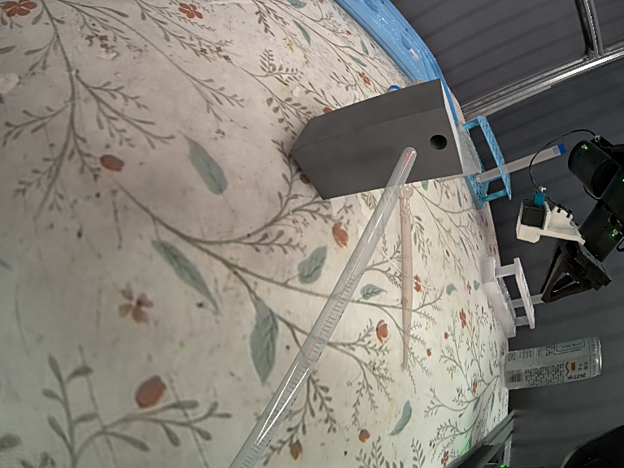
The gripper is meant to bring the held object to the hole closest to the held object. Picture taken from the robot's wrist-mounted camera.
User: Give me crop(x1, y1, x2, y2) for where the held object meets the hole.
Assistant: crop(360, 110, 470, 220)
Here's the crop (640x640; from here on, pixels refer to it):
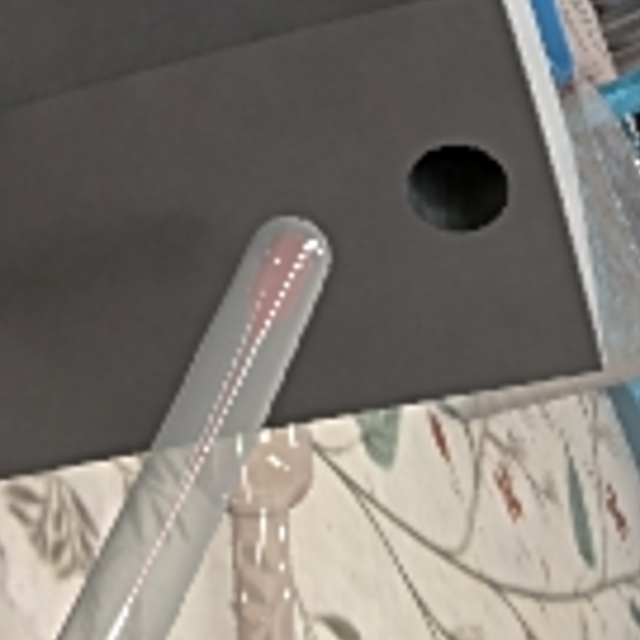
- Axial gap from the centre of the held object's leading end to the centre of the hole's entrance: 3.3 mm
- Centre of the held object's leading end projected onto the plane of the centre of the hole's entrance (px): (302, 205)
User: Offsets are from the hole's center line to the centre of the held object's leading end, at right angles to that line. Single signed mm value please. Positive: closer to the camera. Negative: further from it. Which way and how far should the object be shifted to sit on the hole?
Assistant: 1.8
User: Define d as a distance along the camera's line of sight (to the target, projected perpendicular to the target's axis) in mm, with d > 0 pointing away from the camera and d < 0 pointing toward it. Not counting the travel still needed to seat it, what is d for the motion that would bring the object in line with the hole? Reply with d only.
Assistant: -1.8
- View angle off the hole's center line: 31.6°
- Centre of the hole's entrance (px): (457, 189)
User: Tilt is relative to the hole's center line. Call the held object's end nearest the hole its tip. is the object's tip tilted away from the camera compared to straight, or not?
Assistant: no
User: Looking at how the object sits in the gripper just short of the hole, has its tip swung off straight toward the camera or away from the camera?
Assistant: Its tip has swung 5.9° toward the camera.
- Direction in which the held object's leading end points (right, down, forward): [0.48, -0.78, 0.41]
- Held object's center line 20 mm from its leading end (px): (204, 442)
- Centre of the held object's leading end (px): (300, 232)
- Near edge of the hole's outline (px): (459, 144)
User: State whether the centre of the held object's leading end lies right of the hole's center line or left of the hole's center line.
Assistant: Left
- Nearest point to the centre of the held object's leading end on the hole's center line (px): (459, 216)
